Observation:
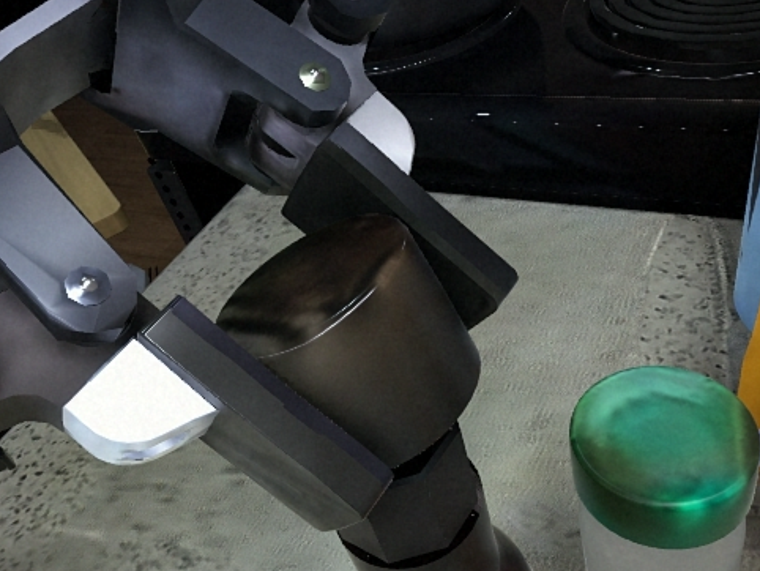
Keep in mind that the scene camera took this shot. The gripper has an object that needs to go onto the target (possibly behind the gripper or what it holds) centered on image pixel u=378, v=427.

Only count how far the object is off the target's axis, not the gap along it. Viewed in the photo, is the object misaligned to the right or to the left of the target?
Right

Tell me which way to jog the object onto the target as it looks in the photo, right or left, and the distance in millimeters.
Left, 3.0 millimeters

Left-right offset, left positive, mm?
-3.0 mm

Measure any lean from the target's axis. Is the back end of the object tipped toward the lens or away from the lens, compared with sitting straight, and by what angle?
Away from the lens, 13°

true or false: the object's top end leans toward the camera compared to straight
false

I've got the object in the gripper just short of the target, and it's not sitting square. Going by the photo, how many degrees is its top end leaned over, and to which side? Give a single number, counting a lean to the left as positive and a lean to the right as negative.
13°

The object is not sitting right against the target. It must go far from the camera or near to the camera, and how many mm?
Far from the camera, by 2.4 mm.

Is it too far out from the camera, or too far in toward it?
Too far in toward the camera, 2.4 mm.

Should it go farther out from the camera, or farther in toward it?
Farther out from the camera, 2.4 mm.
